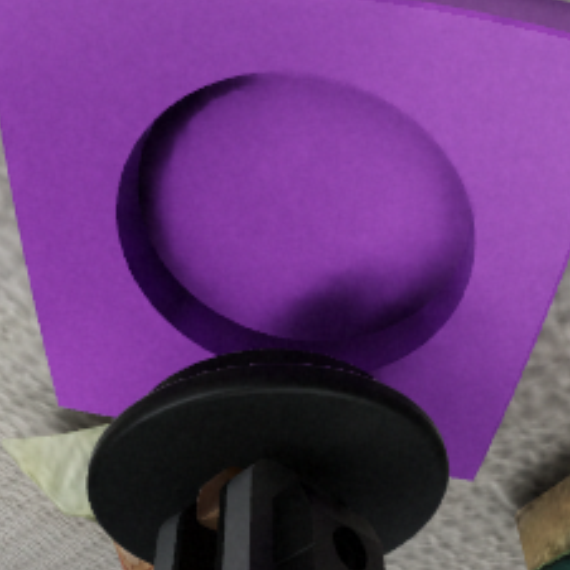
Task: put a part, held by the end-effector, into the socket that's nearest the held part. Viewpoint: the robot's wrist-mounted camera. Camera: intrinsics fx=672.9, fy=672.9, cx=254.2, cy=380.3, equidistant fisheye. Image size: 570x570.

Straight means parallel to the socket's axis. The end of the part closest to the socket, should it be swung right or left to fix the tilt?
It should be swung right.

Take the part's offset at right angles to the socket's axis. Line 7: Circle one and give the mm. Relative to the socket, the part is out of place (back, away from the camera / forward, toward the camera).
Back, away from the camera, 26.3 mm

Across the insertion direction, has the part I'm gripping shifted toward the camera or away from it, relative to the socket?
It has shifted away from the camera.

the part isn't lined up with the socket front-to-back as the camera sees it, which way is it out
back, away from the camera
